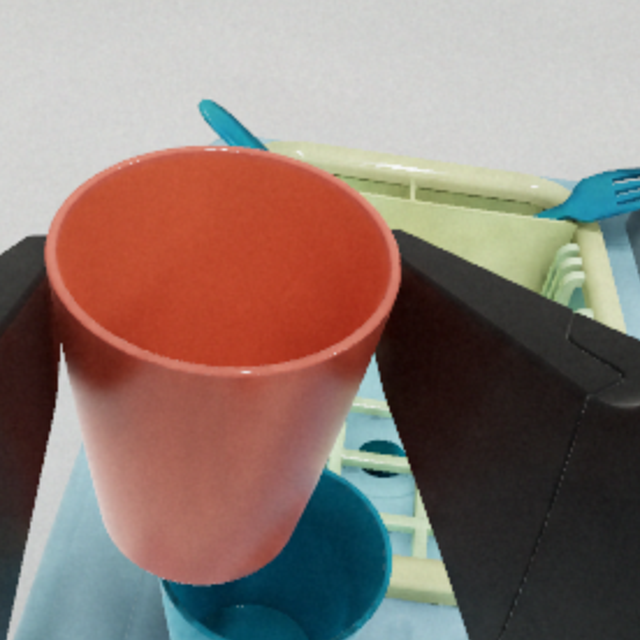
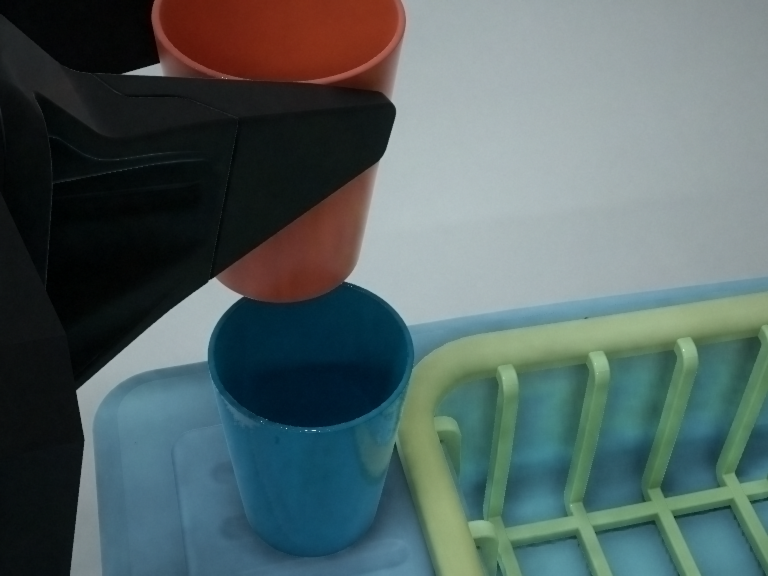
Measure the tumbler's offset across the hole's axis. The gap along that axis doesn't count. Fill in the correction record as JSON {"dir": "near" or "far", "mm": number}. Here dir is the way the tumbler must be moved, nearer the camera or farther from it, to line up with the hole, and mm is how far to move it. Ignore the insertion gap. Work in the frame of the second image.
{"dir": "near", "mm": 13}

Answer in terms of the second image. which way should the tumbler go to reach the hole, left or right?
right
